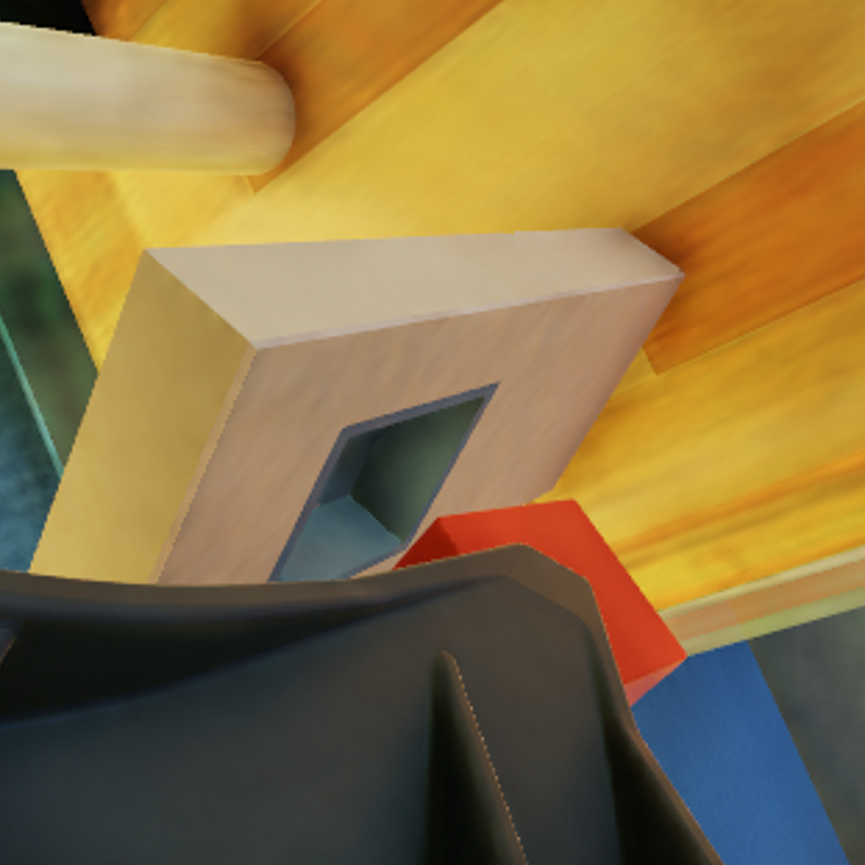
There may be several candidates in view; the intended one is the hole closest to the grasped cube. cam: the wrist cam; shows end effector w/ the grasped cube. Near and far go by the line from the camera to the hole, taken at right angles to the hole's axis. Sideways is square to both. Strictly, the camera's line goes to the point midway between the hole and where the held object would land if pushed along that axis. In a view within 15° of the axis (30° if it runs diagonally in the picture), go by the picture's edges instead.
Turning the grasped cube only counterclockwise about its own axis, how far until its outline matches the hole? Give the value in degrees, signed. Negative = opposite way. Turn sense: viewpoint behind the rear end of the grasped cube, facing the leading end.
+2.4

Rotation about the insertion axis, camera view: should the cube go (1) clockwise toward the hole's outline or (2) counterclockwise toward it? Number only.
2

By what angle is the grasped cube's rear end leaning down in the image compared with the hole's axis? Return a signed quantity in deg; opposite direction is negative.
+14.5

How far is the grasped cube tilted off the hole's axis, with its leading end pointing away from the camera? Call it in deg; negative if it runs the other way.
+3.6

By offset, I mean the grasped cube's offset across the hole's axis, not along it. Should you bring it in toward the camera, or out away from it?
Out away from it

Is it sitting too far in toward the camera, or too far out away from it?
Too far in toward the camera

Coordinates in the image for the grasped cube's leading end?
[452, 568]

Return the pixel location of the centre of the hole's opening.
[379, 498]

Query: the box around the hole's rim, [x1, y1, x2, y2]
[260, 395, 486, 613]

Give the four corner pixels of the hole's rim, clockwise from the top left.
[348, 437], [486, 395], [403, 544], [260, 613]

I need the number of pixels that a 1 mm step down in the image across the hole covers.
6.5

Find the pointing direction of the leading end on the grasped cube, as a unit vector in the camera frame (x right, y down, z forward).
[-0.54, -0.73, 0.42]

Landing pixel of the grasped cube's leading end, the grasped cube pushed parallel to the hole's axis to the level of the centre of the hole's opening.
[362, 488]

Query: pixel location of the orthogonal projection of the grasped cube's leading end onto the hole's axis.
[465, 574]
